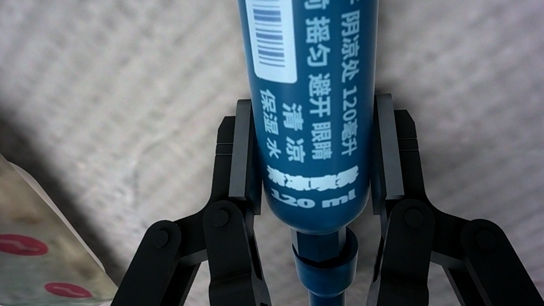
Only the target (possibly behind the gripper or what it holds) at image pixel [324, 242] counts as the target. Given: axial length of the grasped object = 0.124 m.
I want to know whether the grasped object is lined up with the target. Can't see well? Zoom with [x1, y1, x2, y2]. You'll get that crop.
[250, 16, 540, 306]
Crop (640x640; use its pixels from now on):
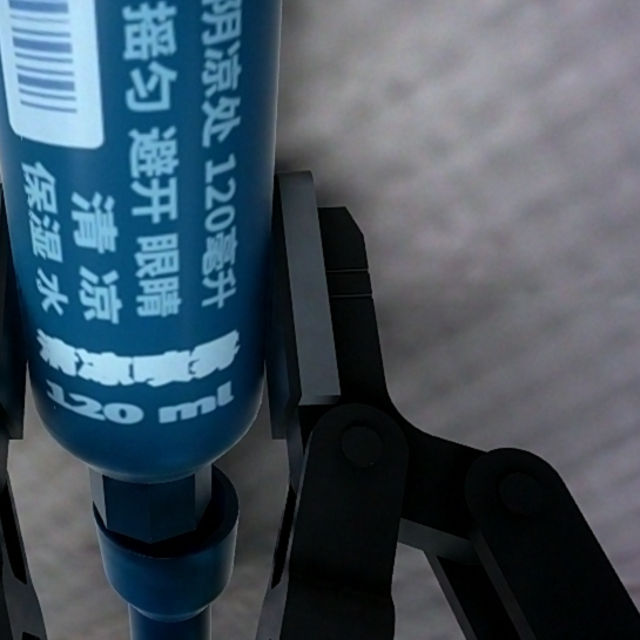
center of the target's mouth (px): [165, 500]
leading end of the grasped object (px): [151, 497]
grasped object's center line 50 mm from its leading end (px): [140, 272]
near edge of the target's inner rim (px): [168, 549]
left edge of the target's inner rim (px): [102, 501]
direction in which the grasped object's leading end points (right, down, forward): [0.10, 0.83, 0.54]
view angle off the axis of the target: 44°
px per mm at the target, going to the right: 5.2
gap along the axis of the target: 3.0 mm
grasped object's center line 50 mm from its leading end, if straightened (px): [137, 272]
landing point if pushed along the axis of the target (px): [151, 509]

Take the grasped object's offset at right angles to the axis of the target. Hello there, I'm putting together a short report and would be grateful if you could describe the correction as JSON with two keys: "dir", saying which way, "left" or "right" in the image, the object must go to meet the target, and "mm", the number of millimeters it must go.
{"dir": "right", "mm": 2.6}

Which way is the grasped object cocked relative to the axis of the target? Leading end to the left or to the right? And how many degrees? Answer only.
0°

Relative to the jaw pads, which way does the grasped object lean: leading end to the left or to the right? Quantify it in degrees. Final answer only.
0°

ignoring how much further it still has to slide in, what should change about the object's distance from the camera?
make it farther
